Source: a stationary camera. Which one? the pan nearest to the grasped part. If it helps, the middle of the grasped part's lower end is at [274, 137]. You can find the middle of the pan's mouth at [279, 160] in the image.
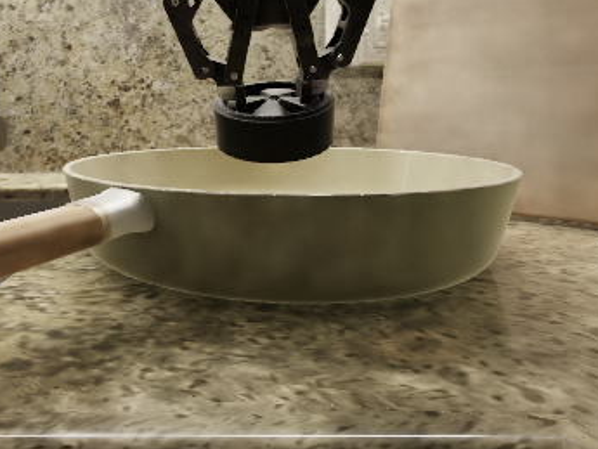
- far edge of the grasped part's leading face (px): [273, 116]
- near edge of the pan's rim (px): [280, 192]
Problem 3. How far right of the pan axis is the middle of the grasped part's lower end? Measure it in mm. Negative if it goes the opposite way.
-3.6
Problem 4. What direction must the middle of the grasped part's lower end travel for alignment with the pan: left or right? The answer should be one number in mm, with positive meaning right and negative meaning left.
+3.6
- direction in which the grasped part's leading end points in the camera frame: [0.08, 0.91, 0.41]
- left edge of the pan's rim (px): [84, 159]
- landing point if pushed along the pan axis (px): [273, 158]
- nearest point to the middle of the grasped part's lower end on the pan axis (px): [279, 138]
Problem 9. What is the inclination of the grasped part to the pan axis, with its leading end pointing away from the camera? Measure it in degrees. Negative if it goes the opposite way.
+20
